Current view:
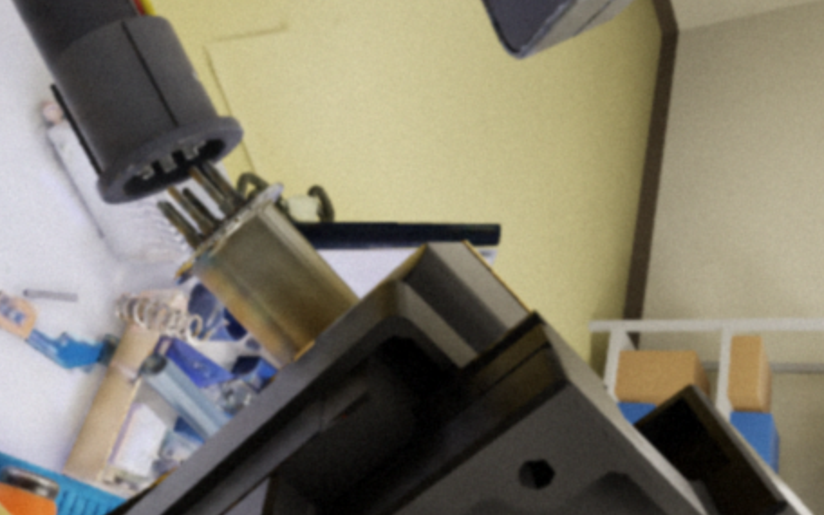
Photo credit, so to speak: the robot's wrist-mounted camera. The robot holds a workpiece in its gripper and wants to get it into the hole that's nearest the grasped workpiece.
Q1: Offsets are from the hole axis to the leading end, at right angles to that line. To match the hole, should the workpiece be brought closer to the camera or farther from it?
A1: Closer
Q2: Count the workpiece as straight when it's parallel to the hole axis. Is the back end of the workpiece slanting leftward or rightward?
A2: It slants rightward.
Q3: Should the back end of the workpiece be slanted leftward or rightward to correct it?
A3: It should be slanted leftward.
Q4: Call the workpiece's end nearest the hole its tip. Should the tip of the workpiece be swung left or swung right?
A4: It should be swung right.
